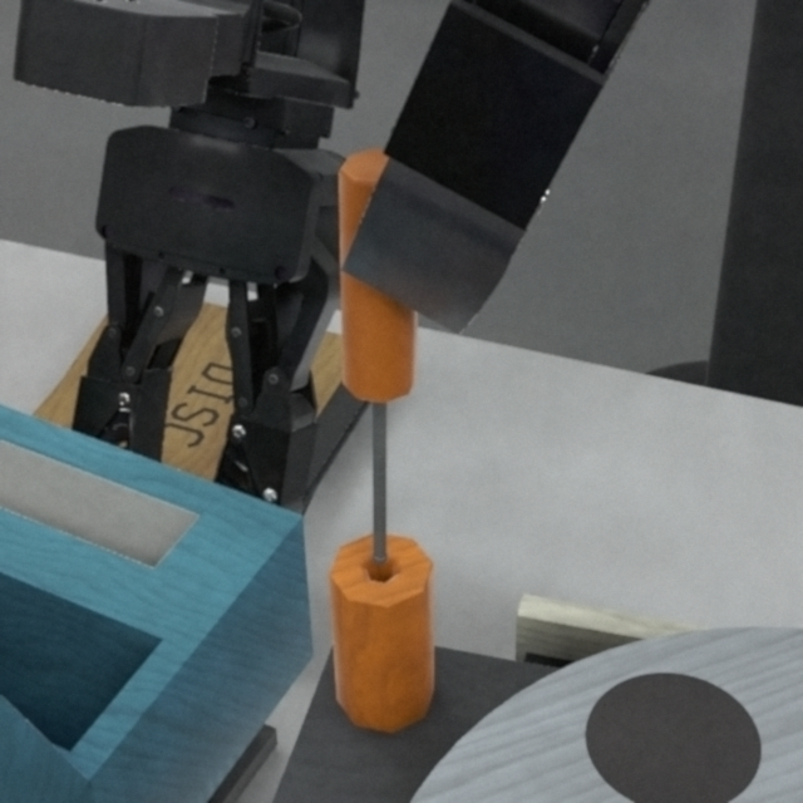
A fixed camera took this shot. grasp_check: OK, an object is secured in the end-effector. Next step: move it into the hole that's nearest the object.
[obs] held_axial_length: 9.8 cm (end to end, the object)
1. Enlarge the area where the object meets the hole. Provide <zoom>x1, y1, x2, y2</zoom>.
<zoom>280, 450, 470, 640</zoom>
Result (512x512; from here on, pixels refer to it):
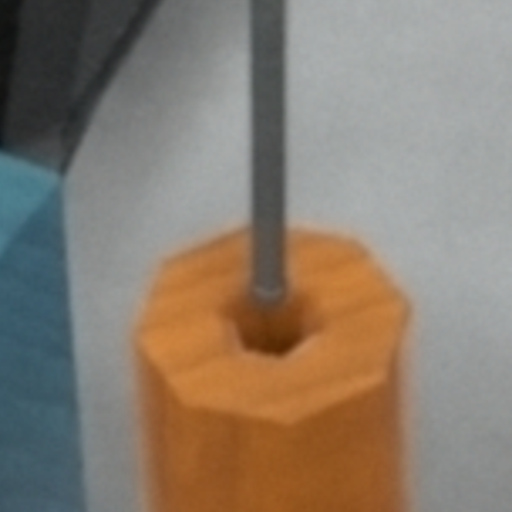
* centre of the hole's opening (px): [271, 317]
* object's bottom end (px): [268, 304]
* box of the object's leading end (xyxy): [247, 290, 290, 318]
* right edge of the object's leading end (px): [290, 304]
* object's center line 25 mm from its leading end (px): [268, 62]
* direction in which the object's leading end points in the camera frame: [-0.01, 0.81, 0.58]
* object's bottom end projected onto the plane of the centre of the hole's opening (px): [271, 362]

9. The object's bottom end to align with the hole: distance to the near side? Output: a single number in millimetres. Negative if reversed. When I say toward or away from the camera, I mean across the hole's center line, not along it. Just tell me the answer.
-5

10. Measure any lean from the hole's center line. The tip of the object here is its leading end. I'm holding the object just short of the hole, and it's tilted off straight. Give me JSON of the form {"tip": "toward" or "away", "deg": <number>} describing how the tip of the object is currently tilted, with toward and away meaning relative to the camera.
{"tip": "toward", "deg": 5}

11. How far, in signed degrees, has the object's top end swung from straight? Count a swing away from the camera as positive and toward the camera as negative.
+5°
